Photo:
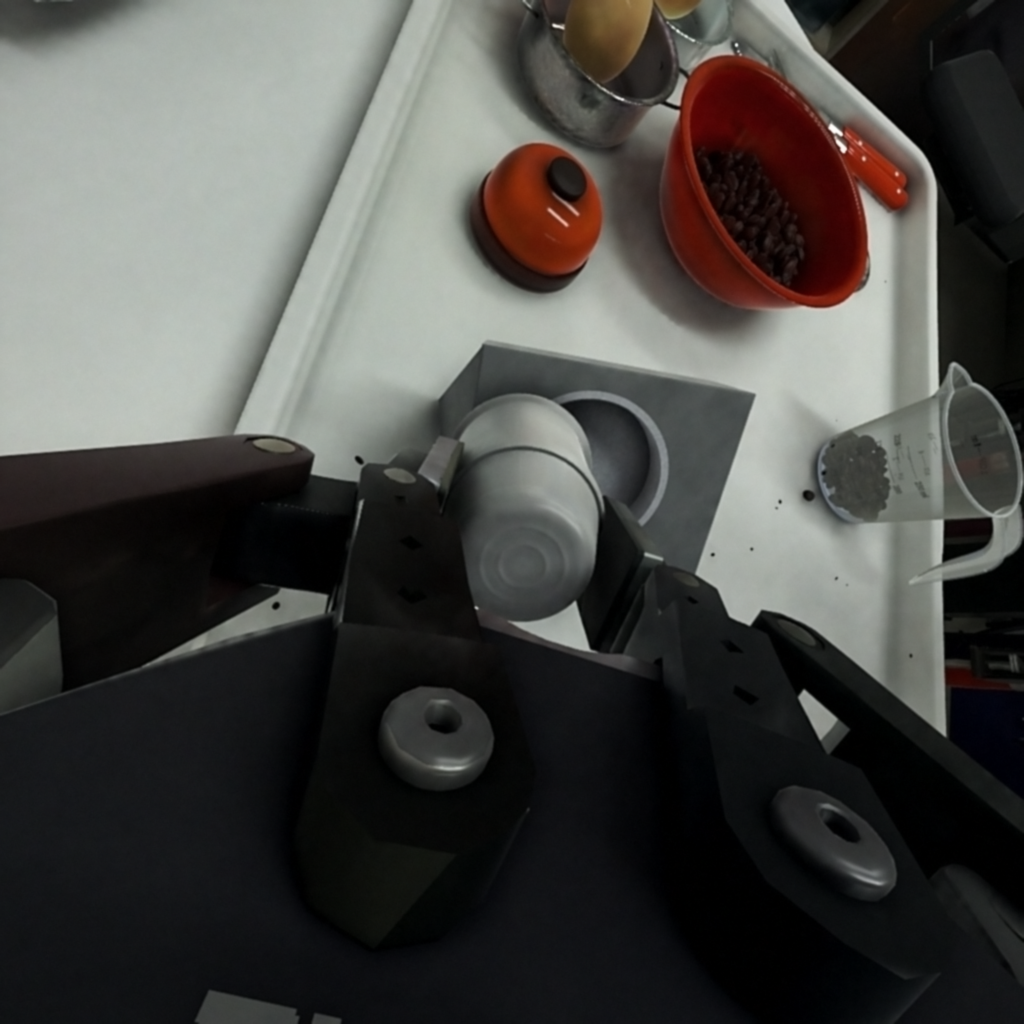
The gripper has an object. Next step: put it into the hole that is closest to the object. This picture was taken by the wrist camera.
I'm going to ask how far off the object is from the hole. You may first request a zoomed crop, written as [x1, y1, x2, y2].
[210, 160, 720, 670]
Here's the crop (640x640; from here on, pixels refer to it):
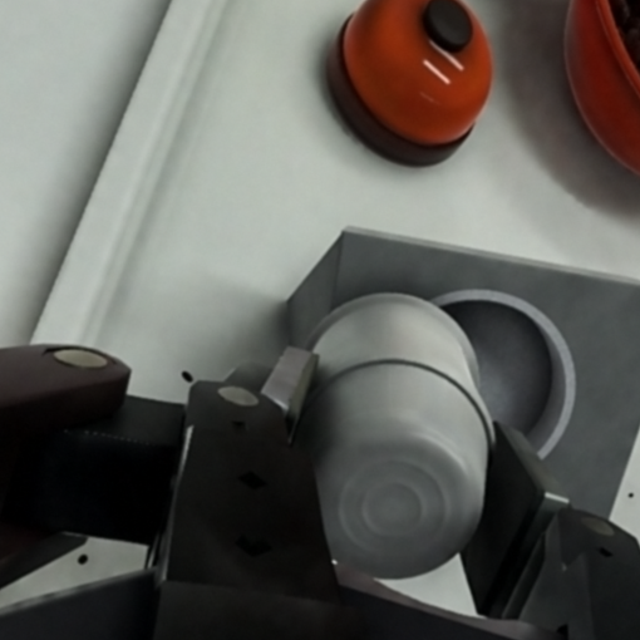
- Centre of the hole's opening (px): (470, 395)
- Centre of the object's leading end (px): (387, 383)
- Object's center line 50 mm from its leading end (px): (390, 457)
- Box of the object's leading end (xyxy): [298, 292, 476, 465]
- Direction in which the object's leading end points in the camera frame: [0.00, -0.36, 0.93]
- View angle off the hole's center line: 18°
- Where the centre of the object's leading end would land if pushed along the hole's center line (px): (387, 378)
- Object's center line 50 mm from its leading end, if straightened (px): (392, 456)
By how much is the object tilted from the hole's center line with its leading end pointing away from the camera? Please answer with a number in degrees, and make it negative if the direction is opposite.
0
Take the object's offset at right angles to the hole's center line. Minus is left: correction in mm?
20.0 mm
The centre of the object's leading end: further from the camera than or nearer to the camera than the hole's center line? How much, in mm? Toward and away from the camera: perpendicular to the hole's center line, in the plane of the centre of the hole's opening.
Nearer, 11.0 mm
